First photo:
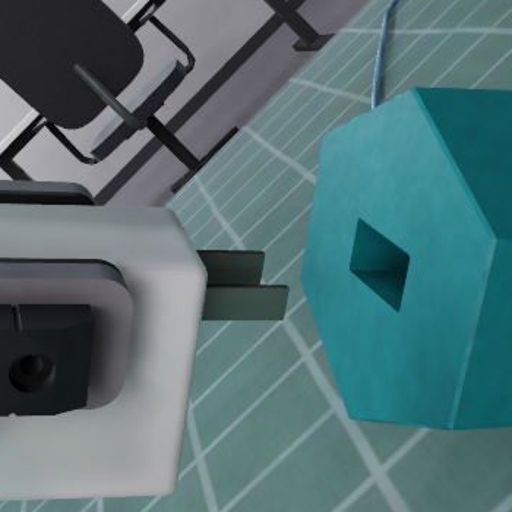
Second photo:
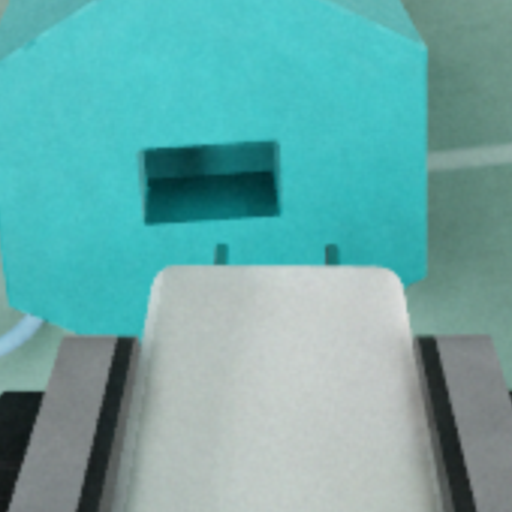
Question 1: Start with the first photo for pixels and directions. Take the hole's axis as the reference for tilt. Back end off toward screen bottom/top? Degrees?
Toward screen top, 2°
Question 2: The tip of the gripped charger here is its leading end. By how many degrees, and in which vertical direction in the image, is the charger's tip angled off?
2° down
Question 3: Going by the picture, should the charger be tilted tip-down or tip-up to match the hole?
tip-up
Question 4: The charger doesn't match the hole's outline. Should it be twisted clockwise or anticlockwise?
anticlockwise
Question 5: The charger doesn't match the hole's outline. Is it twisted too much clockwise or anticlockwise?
clockwise
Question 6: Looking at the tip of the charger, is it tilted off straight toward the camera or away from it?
Toward
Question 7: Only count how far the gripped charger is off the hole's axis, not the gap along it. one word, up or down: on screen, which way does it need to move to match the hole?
up
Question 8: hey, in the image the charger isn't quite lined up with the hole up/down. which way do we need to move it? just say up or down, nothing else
up
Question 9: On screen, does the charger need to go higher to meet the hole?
Yes
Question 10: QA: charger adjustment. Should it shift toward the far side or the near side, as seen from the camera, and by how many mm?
Far side, 6 mm
